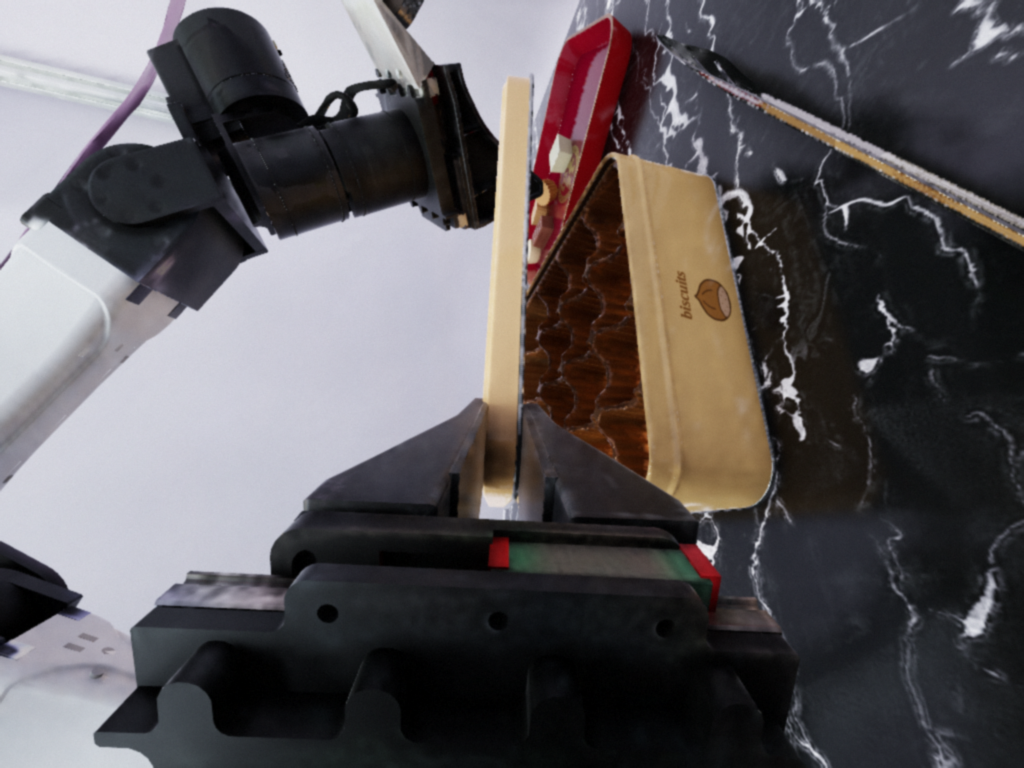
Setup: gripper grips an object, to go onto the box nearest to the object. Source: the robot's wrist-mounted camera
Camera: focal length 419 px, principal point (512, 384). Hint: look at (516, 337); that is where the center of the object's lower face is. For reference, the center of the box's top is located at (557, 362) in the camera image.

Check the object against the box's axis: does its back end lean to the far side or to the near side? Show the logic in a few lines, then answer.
If it were straight, the object would be seen about 75° from end-on
It's seen about 88° from end-on
Its back end leans 88 - 75 = 13° to the far side, so its leading end points to the near side
So: Far side
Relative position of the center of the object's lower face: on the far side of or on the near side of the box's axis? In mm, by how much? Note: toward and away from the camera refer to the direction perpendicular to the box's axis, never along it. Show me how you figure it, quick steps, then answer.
Leading end at (516, 337), box at (557, 362)
Gap along the axis ≈ 33.2 mm
Pushed straight on, it lands at (570, 344)
Its miss has a component of 11.1 px to the near side
Scale that way ≈ 0.59 px/mm
Offset = 11.1 / 0.59 = 18.8 mm
So: Near side, 18.8 mm
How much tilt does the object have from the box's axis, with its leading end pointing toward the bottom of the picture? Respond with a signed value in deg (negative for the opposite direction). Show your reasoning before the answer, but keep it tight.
Leading end at (516, 337)
10 mm back along its center line: (499, 336)
If it were straight, that would be at (499, 334)
The difference has a component of 1.2 px toward the bottom of the picture
At about 1.78 px/mm, that's 1.2 / 1.78 = 0.7 mm
Its back end leans asin(0.7 / 10) = 4° that way, so its leading end points toward the top of the picture
So: -4
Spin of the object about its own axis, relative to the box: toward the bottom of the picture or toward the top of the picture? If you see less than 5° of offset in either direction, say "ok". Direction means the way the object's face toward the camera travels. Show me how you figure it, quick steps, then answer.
Across its leading end, its midline runs from (509, 509) to (522, 201)
Matched to the box, that would run from (509, 508) to (522, 207)
So it's rolled about 3° toward the bottom of the picture
So: ok
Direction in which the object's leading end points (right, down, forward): [1.00, 0.05, 0.02]
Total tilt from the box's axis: 14°
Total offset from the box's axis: 22.4 mm
